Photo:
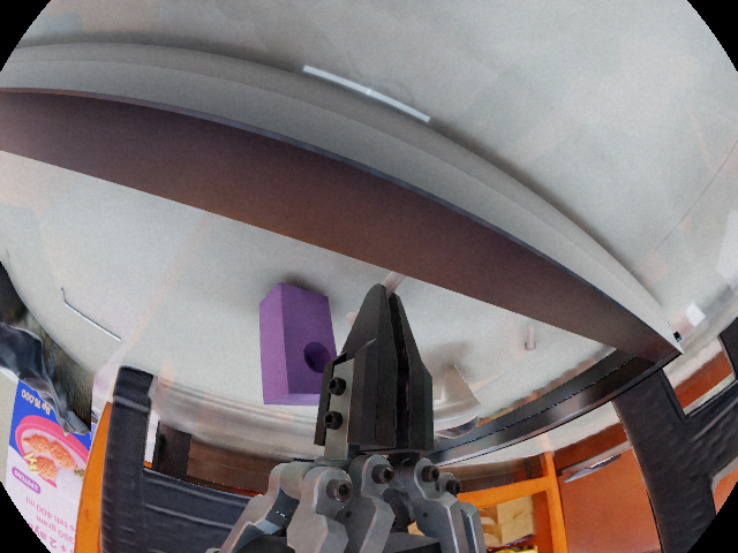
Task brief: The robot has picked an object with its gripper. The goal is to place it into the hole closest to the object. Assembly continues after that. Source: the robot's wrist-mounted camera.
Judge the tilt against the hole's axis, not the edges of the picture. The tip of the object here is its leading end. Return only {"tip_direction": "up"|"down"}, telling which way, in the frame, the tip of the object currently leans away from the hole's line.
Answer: {"tip_direction": "down"}
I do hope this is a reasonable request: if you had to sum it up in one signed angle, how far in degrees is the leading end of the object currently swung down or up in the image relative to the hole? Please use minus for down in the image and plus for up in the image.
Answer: -15°
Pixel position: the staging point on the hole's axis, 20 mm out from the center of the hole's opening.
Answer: (345, 341)
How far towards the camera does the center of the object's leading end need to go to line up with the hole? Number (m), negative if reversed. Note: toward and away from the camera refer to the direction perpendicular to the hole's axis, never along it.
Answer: 0.001
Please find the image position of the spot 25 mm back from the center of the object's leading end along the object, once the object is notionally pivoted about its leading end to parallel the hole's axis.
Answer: (401, 294)
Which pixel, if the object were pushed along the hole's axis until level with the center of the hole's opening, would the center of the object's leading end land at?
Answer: (314, 349)
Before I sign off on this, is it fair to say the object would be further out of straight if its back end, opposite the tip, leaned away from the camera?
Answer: Yes
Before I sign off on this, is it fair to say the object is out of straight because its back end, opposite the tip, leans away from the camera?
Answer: Yes
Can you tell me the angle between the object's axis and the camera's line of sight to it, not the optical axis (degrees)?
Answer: 70 degrees
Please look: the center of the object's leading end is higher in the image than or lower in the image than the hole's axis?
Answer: higher
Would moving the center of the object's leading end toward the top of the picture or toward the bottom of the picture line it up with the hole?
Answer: down
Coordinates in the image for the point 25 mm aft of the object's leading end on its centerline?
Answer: (395, 278)
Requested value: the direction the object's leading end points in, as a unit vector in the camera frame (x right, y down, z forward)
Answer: [-0.64, 0.74, 0.20]
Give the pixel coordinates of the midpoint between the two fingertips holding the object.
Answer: (383, 287)
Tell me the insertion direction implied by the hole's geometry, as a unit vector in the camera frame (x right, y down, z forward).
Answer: [-0.69, 0.51, 0.51]
